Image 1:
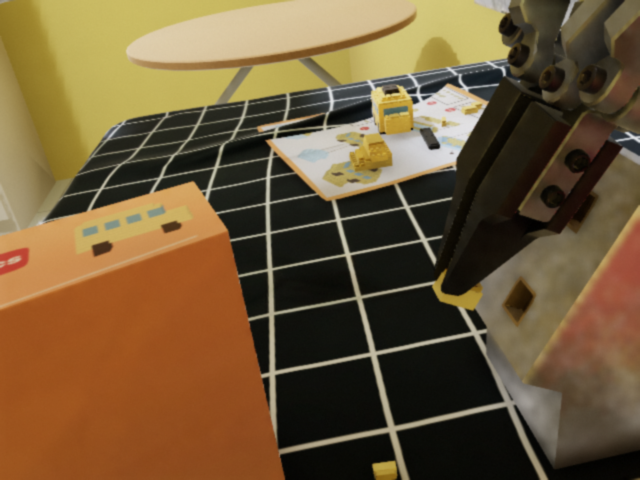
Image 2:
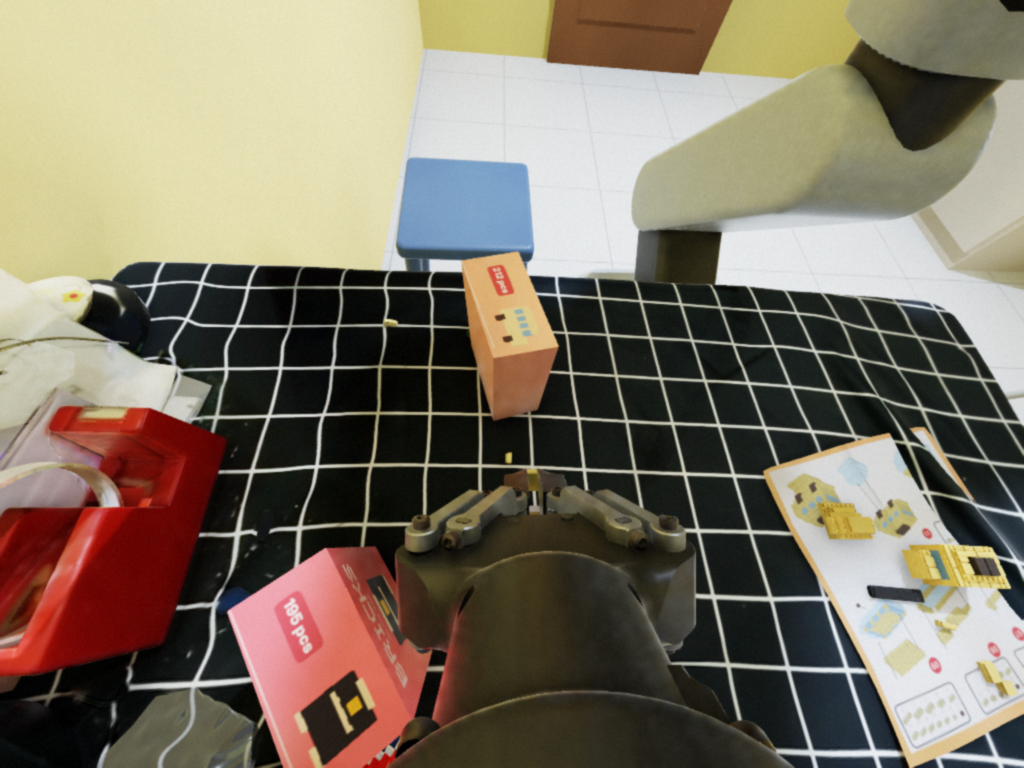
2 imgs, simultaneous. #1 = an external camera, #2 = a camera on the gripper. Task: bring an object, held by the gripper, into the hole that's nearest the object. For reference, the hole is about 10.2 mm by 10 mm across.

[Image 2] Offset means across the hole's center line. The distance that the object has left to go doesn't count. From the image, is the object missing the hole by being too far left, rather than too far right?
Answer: Yes
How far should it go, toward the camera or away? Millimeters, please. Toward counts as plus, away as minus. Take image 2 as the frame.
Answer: +1 mm
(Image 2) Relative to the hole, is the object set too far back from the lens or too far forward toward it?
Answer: Too far back from the lens, 1 mm.
